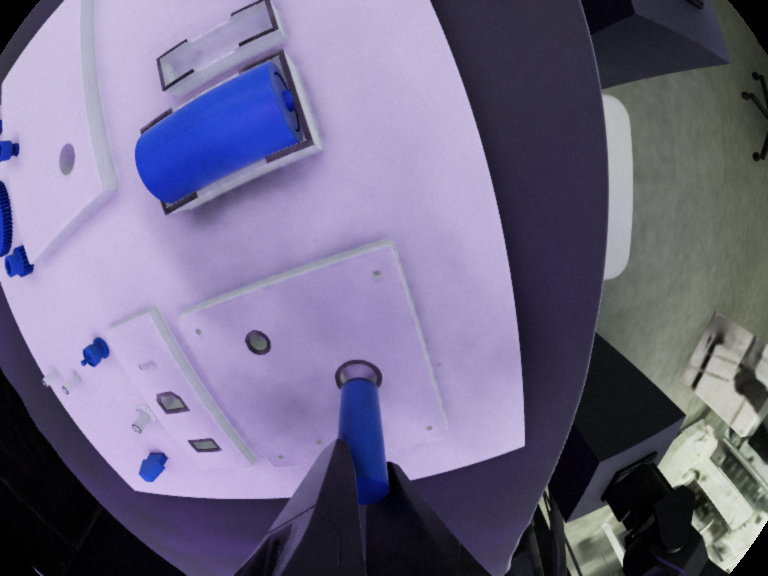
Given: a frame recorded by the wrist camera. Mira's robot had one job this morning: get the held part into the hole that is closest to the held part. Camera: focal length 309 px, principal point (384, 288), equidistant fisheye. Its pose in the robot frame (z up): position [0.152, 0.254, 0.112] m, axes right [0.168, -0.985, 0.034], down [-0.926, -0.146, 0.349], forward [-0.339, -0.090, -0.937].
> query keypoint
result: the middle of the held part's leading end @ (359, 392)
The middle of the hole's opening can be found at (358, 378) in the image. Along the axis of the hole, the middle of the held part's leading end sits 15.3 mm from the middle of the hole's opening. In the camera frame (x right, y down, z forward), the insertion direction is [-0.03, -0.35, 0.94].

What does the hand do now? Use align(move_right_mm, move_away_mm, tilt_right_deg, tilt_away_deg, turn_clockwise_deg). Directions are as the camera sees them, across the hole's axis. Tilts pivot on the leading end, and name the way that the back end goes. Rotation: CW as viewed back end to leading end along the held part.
align(-0.7, 4.7, -2, 1, 0)
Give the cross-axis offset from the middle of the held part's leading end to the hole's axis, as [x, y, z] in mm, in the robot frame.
[-4.7, 0.3, 0.0]
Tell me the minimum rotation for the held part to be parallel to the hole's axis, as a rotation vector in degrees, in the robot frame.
[-2, -2, 0]
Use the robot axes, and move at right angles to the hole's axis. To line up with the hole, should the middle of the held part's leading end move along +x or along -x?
-x
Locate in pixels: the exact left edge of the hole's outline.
(340, 377)
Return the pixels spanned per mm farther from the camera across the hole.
1.7
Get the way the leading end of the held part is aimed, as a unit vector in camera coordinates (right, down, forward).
[-0.08, -0.33, 0.94]
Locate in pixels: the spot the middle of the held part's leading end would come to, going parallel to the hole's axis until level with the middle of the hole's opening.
(360, 370)
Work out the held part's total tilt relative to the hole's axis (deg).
2.7°
